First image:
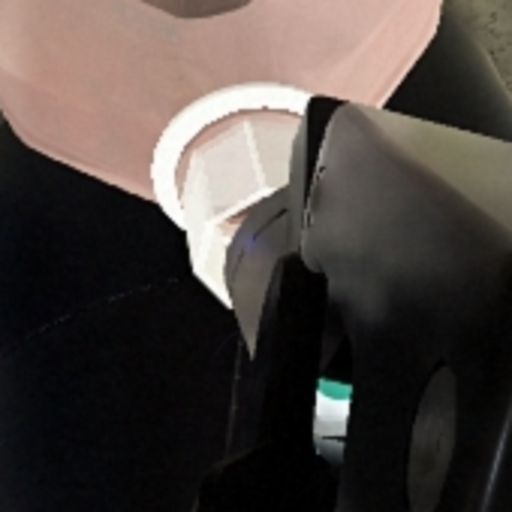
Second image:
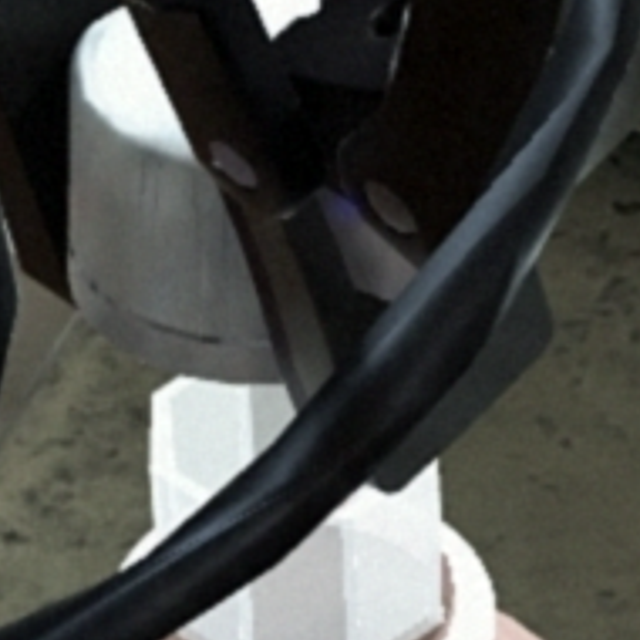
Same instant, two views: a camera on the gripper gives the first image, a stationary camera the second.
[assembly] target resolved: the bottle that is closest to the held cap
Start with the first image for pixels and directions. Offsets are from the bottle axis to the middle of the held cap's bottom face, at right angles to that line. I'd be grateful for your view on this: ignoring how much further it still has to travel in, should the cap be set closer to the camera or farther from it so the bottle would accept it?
farther

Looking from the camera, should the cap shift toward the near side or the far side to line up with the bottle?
Far side

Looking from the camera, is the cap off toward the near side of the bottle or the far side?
Near side

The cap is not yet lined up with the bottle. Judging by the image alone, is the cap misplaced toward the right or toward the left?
Toward the right

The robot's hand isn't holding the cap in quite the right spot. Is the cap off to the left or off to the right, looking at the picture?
It's off to the right.

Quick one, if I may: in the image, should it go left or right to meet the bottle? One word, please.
left

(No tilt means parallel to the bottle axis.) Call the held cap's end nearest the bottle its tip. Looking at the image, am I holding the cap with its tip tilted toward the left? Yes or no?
Yes

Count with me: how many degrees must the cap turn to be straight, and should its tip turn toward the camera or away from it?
3 degrees, away from the camera.
